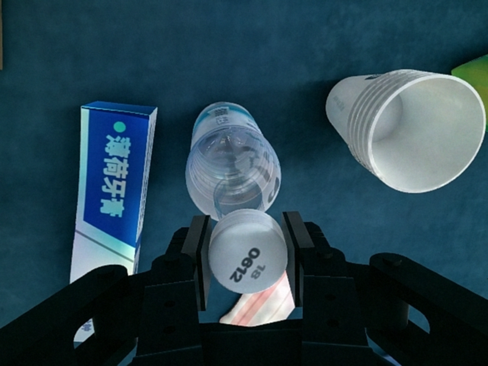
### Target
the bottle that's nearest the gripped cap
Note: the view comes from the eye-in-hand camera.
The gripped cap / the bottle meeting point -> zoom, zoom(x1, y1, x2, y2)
zoom(140, 180, 300, 340)
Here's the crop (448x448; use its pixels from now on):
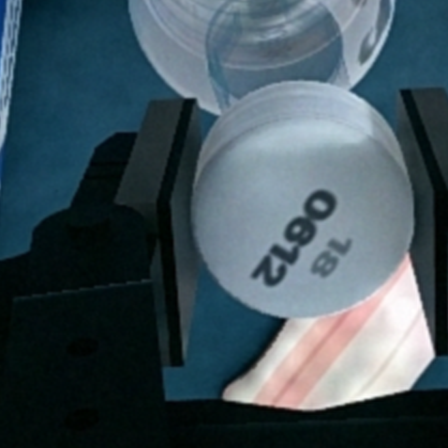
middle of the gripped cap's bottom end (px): (300, 173)
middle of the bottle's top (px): (280, 81)
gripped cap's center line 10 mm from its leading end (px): (301, 204)
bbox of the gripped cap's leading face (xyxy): [197, 77, 402, 264]
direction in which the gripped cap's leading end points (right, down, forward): [-0.01, -0.28, 0.96]
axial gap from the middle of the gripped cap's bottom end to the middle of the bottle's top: 31 mm
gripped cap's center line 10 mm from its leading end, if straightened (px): (307, 210)
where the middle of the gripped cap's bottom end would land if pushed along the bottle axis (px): (282, 83)
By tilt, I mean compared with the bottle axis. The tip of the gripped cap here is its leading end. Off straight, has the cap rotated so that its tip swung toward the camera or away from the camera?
Away from the camera
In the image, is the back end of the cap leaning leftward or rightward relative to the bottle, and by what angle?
Leftward, 4°
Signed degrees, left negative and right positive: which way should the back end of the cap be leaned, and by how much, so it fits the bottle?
+4°
